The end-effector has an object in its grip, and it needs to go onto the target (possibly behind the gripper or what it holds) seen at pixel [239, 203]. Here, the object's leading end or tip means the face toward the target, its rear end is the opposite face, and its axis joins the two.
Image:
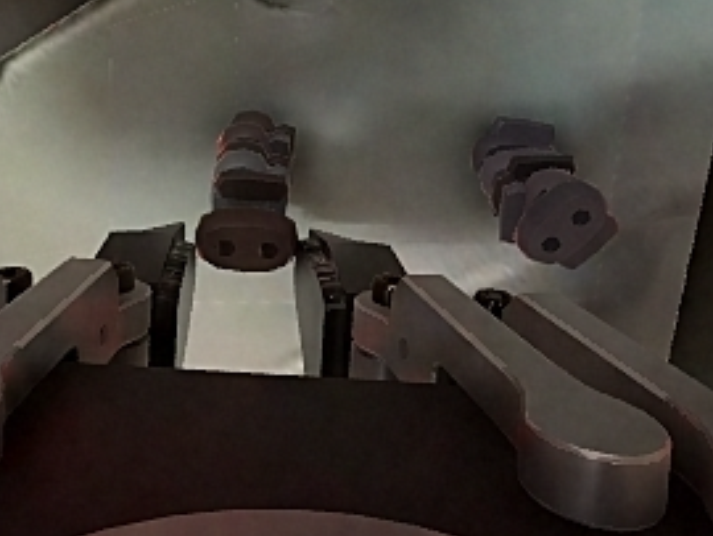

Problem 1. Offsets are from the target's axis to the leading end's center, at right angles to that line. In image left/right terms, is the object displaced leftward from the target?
No
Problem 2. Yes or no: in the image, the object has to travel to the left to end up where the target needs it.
Yes
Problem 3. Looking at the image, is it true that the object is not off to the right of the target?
No
